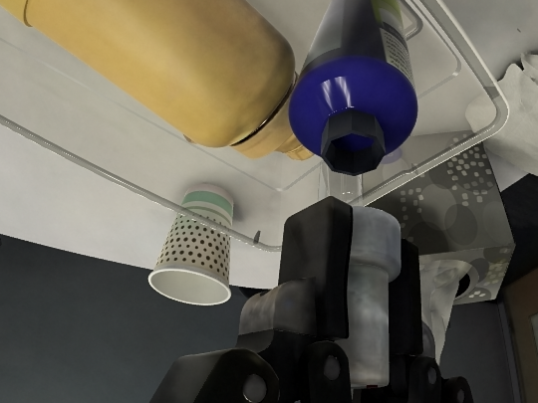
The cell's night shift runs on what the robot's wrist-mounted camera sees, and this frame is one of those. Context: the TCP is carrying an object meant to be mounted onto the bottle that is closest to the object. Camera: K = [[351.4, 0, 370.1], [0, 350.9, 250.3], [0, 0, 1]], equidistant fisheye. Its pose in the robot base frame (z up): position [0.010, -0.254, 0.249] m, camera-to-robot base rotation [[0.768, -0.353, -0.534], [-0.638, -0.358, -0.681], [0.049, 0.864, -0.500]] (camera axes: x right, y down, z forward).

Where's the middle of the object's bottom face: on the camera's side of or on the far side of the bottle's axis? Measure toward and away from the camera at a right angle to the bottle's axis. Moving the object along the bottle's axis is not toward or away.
far side

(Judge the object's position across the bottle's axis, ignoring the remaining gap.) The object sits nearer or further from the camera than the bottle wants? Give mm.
Further, 5.0 mm.

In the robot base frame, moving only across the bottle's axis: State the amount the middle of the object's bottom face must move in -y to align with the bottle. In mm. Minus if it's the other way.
-4.0

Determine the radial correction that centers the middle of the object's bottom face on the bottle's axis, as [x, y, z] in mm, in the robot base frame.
[3.1, 4.0, 0.0]

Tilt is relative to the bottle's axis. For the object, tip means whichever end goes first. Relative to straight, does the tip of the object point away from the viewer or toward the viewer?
toward

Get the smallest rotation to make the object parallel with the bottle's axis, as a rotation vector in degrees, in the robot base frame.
[-2, 3, 0]
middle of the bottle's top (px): [353, 154]
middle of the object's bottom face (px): [355, 230]
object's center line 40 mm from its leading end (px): [357, 358]
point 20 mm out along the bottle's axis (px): [354, 198]
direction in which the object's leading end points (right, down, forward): [-0.03, -0.90, 0.44]
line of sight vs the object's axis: 60°
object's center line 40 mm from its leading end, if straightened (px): [360, 357]
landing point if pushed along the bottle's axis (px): [353, 164]
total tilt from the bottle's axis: 4°
